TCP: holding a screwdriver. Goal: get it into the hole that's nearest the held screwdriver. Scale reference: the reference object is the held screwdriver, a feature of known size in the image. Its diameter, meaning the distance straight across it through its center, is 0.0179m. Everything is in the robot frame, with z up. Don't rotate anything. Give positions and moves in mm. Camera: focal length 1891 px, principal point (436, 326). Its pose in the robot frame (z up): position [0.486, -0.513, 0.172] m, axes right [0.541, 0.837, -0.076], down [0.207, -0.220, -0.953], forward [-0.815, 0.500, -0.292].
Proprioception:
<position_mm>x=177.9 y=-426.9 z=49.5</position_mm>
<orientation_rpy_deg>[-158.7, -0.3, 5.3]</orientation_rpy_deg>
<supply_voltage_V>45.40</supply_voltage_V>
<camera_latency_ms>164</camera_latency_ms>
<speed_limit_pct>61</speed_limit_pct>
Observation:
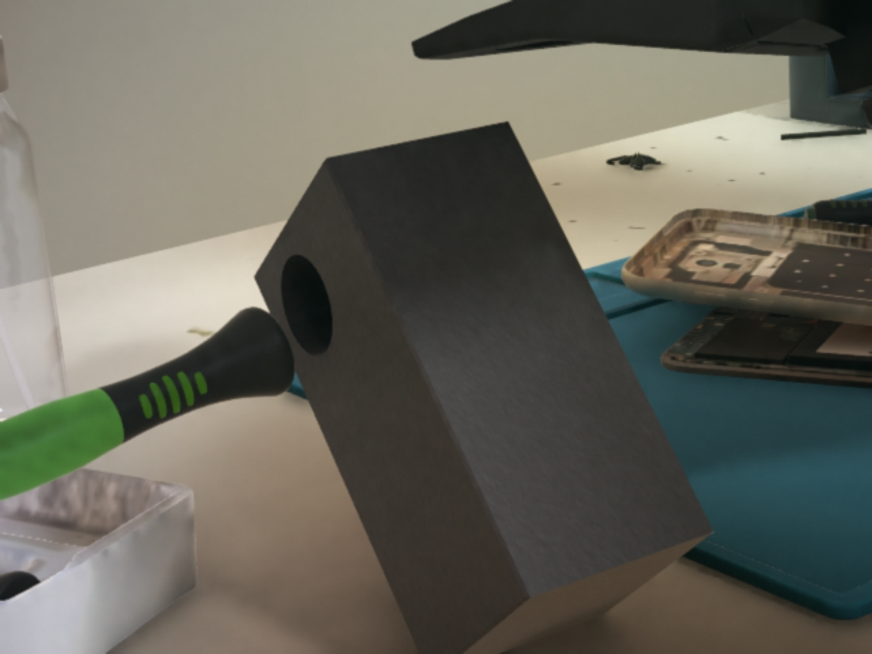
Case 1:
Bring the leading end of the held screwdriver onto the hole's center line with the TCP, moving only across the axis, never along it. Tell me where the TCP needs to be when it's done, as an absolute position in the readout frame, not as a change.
x=172.3 y=-426.9 z=54.2
